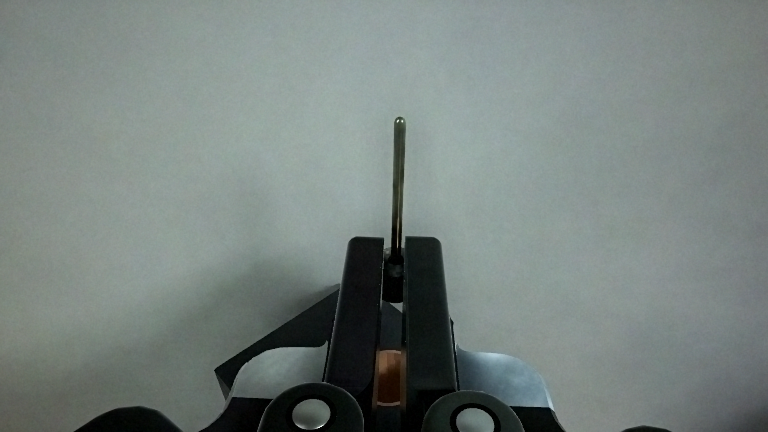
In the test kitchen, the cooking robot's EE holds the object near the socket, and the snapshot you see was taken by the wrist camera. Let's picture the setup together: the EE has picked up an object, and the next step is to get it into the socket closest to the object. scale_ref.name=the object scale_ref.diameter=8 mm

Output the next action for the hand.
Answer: Swing the object's tail end 3° left and 5° away from the camera, pivoting on its leading end. Move the object 2 mm left and 8 mm towards the camera. Then push it straight in.
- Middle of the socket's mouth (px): (388, 376)
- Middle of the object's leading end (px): (394, 288)
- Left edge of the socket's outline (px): (358, 378)
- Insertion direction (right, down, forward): [0.05, 0.79, 0.62]
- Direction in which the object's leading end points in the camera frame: [-0.01, 0.73, 0.68]
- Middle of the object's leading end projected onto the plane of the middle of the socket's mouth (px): (397, 344)
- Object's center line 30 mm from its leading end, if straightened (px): (388, 156)
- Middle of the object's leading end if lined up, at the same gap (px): (385, 320)
